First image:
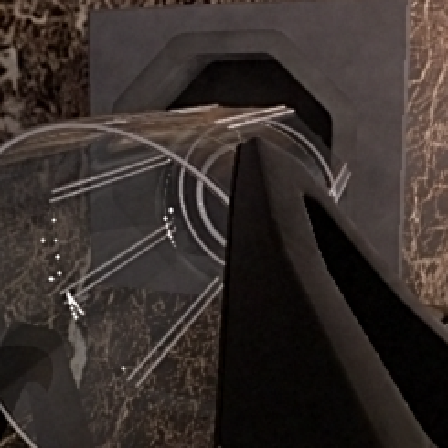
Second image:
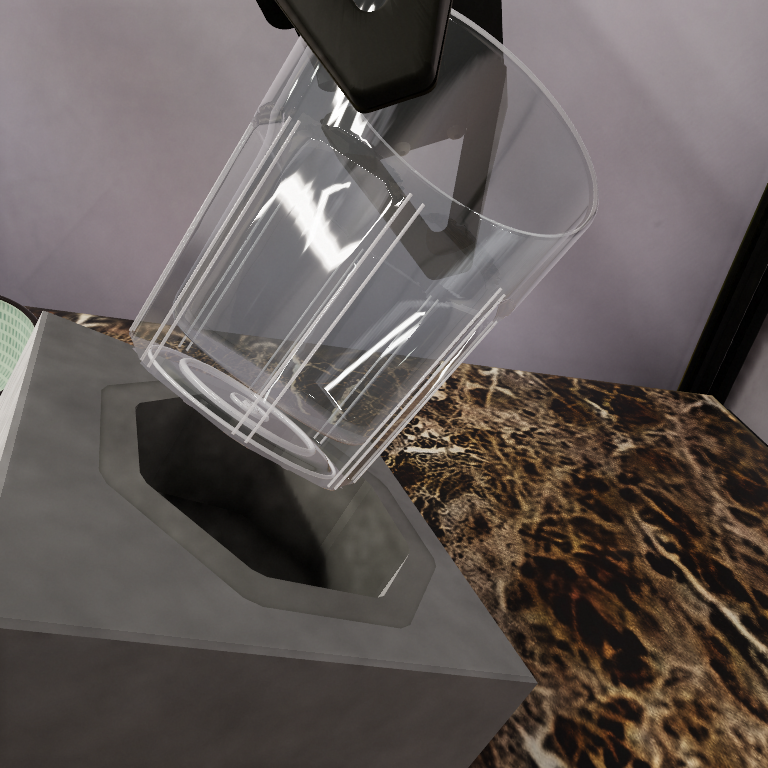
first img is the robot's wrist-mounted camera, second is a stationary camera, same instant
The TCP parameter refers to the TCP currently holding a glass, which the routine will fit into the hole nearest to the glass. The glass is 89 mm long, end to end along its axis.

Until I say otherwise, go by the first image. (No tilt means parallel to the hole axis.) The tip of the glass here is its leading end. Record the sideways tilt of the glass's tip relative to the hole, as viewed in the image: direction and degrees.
Right, 9°
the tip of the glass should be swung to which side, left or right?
left
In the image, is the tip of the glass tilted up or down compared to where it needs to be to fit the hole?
up
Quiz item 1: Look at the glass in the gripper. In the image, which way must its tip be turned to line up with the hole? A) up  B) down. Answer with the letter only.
B
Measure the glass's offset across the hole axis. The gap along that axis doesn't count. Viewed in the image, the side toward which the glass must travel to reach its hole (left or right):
Left
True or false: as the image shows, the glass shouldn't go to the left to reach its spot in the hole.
False
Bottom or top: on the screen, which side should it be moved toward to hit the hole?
top
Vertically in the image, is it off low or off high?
Low
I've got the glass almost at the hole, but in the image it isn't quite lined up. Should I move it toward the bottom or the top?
top
